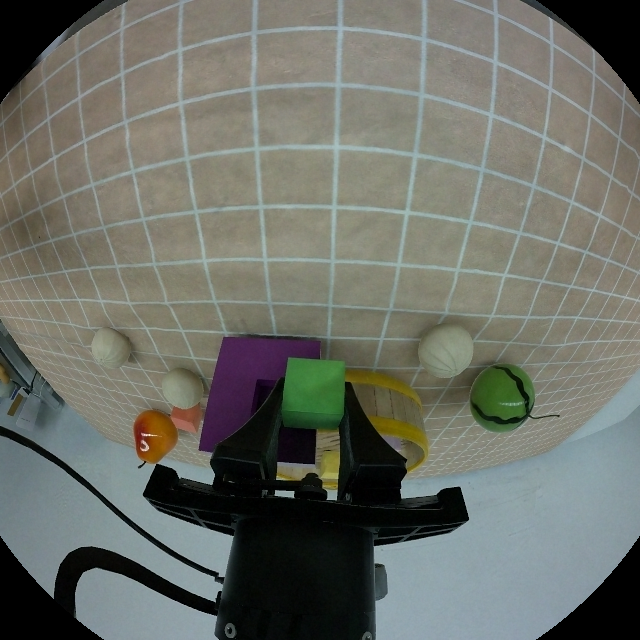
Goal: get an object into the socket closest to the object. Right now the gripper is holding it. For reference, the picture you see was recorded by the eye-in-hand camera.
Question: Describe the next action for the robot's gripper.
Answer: Swing the object's tail end 5 deg to the left, pivoting on its leading end. Move the object 0.023 m to the left and 0.011 m further from the camera. Then guide it straight in.
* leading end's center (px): [312, 405]
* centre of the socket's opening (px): [277, 403]
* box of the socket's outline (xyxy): [248, 378, 304, 428]
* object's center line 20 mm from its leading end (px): [314, 394]
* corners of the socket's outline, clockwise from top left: [255, 378], [304, 381], [301, 428], [248, 424]
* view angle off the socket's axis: 20 deg
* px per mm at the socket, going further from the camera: 1.3
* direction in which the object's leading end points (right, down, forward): [-0.07, 0.63, 0.78]
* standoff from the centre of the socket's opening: 0.008 m
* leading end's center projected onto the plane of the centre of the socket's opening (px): [312, 409]
